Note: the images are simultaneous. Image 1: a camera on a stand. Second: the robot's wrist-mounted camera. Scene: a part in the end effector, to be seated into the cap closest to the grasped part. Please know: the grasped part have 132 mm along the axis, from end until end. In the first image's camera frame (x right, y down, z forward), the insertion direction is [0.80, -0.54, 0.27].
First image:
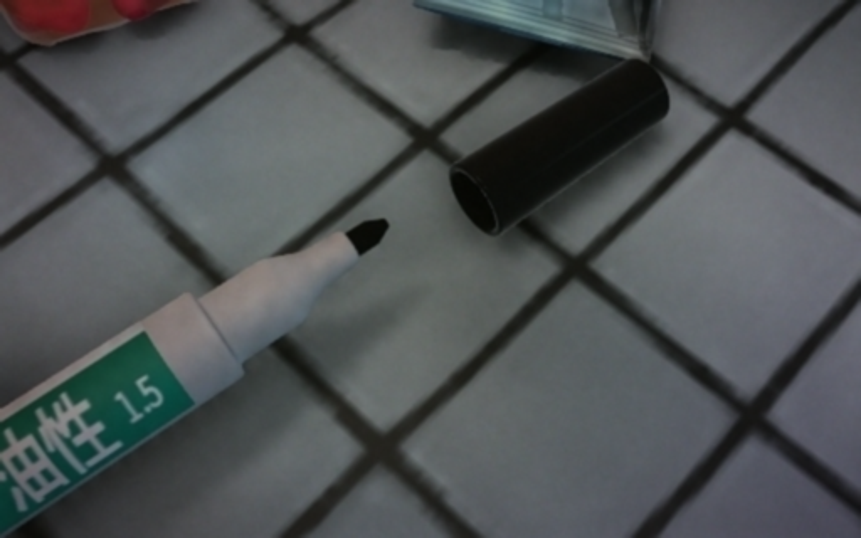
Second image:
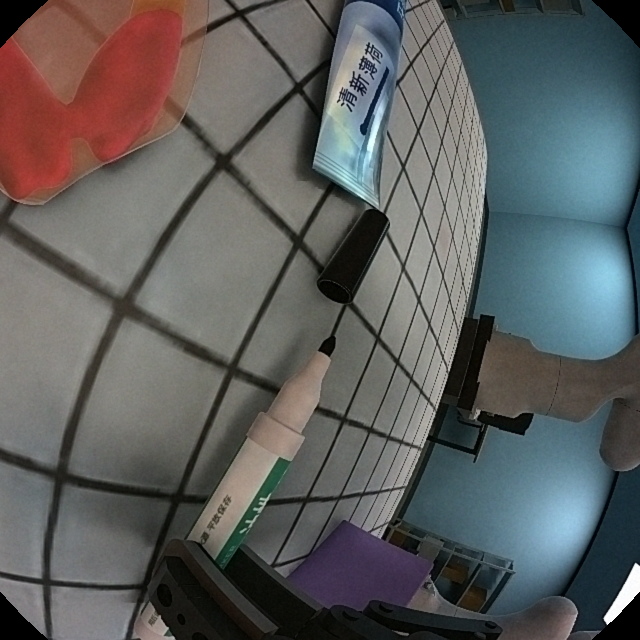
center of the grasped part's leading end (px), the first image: (386, 222)
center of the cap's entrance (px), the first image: (473, 201)
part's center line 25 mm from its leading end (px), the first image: (253, 309)
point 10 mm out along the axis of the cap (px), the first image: (427, 231)
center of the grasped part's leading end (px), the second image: (333, 336)
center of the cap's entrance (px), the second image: (334, 291)
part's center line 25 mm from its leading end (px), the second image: (293, 406)
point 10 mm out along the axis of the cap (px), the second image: (321, 313)
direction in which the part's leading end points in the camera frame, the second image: [0.48, -0.80, 0.35]
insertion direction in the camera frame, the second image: [0.47, -0.81, 0.36]
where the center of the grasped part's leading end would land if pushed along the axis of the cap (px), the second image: (356, 293)
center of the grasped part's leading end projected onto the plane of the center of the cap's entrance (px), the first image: (473, 166)

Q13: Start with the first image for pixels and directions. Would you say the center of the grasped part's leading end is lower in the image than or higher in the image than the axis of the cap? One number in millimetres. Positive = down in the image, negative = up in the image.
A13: -5.0

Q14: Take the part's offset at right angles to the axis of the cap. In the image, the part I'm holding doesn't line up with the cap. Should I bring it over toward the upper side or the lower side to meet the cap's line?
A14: lower

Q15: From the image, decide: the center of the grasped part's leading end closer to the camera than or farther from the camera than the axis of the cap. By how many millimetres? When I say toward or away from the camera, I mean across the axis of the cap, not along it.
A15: 8.8 mm closer

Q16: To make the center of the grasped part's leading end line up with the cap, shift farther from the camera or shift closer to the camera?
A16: farther

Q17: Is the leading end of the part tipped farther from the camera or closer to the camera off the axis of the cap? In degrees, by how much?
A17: 1 degree closer

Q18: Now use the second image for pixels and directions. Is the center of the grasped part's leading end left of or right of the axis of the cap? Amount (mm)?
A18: 7.3 mm right

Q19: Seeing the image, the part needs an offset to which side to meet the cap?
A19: The left
